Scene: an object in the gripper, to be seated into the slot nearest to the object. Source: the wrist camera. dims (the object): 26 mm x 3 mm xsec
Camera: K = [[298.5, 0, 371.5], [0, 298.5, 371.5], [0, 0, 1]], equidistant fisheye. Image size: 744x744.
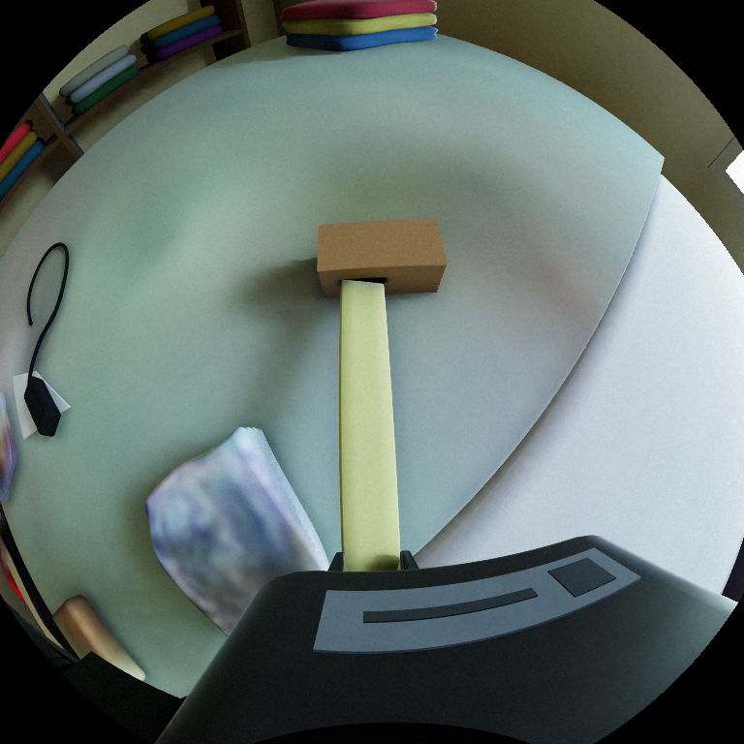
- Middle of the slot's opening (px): (362, 281)
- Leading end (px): (362, 283)
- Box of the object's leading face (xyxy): [341, 279, 383, 286]
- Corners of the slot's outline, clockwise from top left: (337, 280), (387, 276), (386, 283), (338, 286)
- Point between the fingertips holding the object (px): (371, 562)
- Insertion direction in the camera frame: [-0.07, -0.96, 0.26]
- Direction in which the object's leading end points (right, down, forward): [-0.04, -0.91, 0.41]
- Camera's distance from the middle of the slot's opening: 18.5 cm
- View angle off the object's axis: 49 degrees
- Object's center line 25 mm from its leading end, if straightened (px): (364, 320)
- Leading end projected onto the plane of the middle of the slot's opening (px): (362, 279)
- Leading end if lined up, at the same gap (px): (362, 284)
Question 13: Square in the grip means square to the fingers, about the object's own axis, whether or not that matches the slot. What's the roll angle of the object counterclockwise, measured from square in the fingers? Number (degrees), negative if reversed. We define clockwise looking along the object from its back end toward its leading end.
-12
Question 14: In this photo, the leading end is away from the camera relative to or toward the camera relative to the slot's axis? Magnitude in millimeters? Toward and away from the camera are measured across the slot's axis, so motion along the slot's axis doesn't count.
1.7 mm toward
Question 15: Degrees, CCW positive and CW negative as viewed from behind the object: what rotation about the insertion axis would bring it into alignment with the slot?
12°
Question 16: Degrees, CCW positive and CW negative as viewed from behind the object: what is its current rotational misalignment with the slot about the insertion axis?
-12°
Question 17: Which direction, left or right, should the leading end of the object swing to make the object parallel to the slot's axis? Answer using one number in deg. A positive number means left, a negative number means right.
2
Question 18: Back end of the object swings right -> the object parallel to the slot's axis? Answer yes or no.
Yes
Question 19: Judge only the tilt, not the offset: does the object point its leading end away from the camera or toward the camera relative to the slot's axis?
Away
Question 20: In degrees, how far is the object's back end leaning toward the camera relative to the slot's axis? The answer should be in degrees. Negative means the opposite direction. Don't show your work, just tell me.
9
